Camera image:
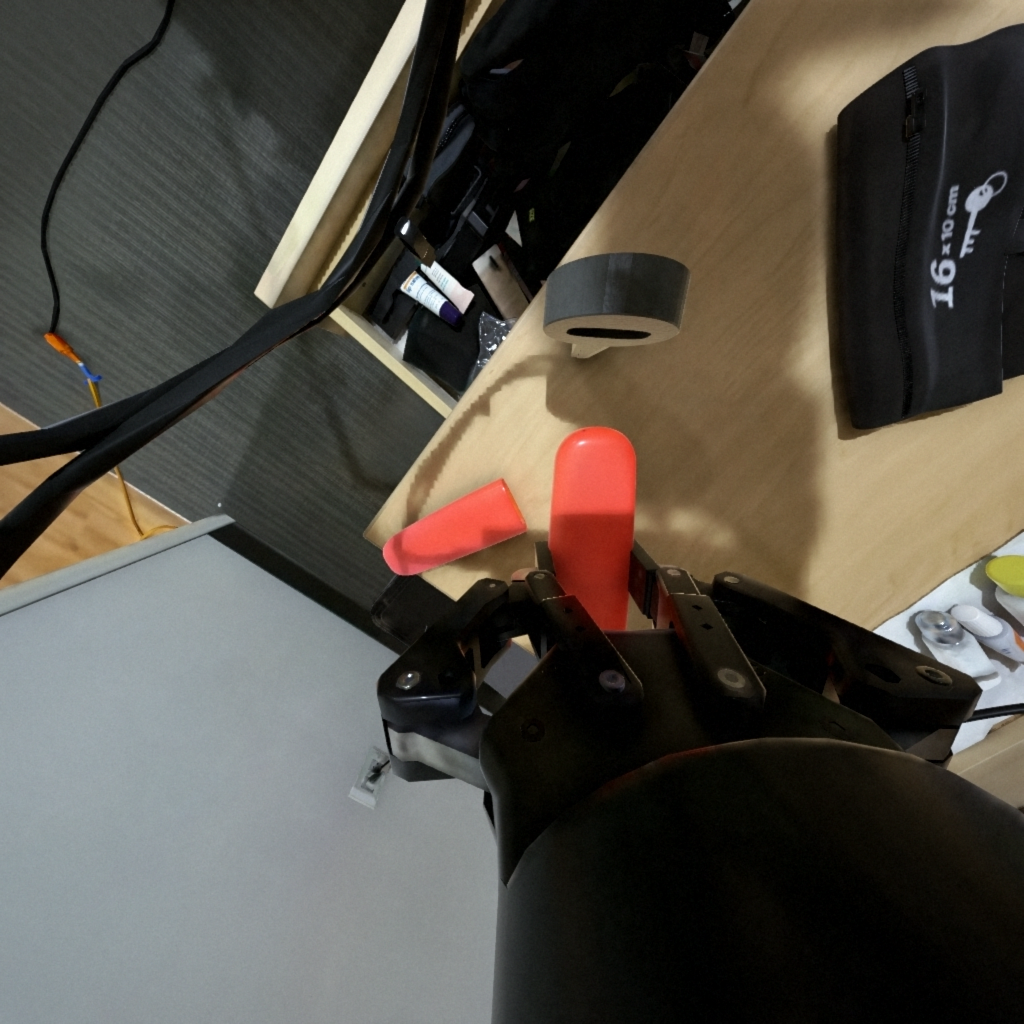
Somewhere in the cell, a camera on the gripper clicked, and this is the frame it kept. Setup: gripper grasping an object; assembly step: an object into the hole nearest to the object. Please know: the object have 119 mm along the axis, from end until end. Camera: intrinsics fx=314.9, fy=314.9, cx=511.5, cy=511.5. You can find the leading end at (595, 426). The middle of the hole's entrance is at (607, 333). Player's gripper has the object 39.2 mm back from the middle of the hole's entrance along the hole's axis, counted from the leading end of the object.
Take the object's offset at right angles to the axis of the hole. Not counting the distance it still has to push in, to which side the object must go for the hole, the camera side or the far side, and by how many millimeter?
To the far side, 12.4 mm.

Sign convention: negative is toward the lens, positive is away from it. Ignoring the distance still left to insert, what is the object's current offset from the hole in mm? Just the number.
-12.4

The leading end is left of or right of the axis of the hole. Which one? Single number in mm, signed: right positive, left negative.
0.5

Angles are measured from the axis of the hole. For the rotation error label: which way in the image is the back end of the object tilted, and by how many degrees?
Right, 4.7°

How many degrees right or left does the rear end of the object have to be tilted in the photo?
4.7° left.

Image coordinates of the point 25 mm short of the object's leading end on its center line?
(592, 482)

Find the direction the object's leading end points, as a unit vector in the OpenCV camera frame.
[-0.01, -0.96, -0.29]

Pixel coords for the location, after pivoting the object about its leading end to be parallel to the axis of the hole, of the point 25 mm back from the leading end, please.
(588, 482)

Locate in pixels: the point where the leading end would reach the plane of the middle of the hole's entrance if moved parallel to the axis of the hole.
(610, 326)
